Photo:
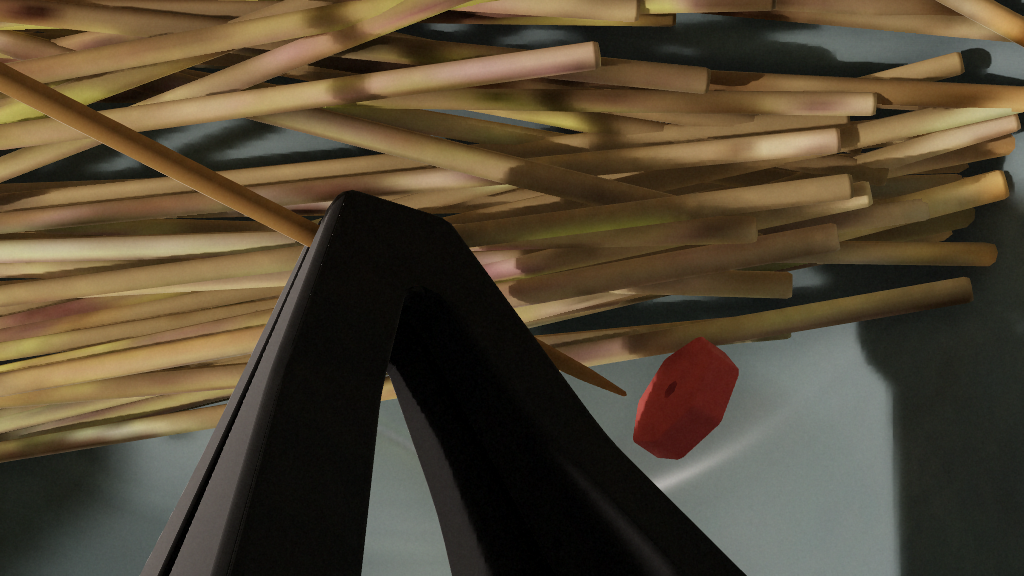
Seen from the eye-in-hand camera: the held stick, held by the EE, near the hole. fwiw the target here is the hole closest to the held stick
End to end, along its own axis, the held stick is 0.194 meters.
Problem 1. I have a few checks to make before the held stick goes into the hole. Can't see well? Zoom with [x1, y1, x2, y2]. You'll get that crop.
[530, 290, 710, 470]
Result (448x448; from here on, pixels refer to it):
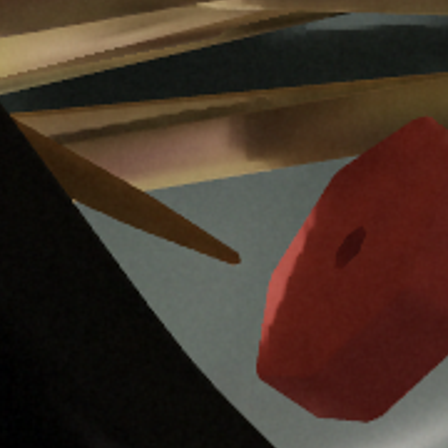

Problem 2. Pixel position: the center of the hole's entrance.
(349, 247)

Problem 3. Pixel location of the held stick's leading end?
(241, 262)

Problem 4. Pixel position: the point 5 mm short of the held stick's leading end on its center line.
(157, 219)

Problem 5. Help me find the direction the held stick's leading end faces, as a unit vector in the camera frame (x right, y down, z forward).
[0.83, 0.44, 0.34]

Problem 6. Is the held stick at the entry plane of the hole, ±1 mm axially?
No

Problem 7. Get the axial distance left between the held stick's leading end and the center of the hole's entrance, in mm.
3

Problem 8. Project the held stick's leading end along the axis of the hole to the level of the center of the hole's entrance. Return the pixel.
(289, 295)

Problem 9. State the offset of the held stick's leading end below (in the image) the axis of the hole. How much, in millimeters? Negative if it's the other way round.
+3

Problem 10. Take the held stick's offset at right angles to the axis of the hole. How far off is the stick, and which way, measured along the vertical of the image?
3 mm toward the bottom

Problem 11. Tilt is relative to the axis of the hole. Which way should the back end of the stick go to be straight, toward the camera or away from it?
Away from the camera, by 6.4°.

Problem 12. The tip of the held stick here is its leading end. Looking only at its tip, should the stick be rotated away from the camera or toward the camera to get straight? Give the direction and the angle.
Toward the camera, 6.4°

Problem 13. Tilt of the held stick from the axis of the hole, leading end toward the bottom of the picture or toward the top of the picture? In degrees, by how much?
6.3 degrees up

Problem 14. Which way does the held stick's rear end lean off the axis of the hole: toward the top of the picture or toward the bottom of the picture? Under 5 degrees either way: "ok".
Down

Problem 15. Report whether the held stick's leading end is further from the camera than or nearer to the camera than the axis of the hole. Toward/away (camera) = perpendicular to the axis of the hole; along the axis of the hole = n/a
Further

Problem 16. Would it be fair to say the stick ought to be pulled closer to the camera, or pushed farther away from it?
pulled
